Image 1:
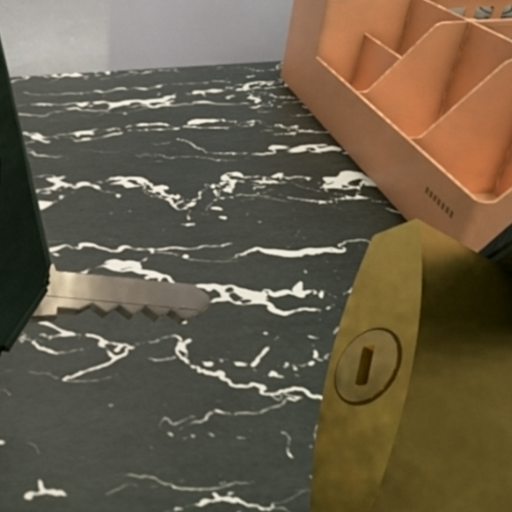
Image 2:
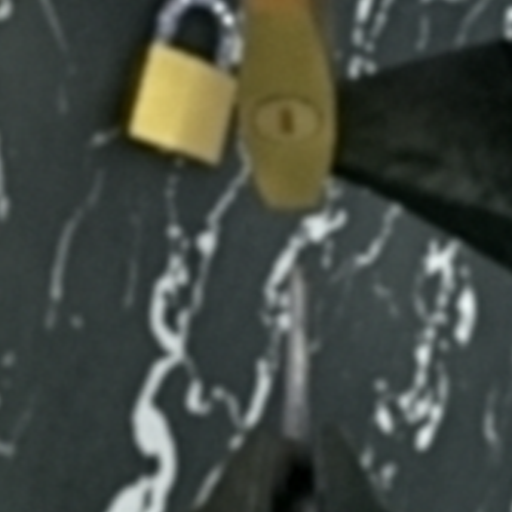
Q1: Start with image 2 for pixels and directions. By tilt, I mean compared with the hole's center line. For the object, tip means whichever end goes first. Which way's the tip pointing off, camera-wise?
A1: Toward the camera.
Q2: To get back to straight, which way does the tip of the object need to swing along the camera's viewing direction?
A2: Away from the camera
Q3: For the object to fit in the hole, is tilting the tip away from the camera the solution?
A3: Yes
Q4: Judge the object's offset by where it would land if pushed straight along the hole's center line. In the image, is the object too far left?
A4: No
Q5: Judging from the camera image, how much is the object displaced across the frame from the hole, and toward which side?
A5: 2.7 mm toward the right
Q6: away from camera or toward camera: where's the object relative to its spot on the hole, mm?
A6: away from camera, 3.4 mm
